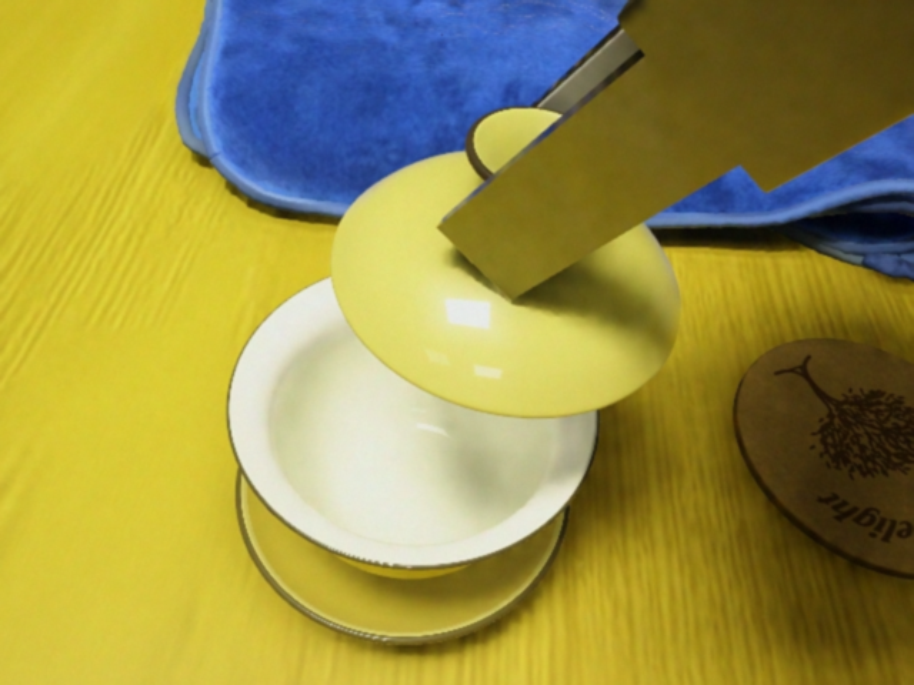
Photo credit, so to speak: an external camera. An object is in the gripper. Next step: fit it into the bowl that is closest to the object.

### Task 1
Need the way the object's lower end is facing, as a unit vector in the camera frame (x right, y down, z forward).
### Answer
[-0.15, 0.63, 0.77]
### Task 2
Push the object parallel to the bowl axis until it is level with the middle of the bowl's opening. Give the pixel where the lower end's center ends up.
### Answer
x=487, y=375
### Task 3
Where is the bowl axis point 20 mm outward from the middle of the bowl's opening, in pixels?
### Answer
x=422, y=338
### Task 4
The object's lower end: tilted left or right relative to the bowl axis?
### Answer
Left
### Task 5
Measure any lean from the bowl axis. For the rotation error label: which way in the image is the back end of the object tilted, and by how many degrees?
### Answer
Right, 3.1°
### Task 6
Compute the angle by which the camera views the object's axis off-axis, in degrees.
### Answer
46.2 degrees
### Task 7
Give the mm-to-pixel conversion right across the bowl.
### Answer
4.1
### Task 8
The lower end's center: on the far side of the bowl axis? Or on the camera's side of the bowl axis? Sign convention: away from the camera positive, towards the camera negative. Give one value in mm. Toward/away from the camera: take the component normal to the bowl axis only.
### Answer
8
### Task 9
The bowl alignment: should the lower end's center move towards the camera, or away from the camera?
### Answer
Towards
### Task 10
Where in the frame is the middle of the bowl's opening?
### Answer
x=418, y=390
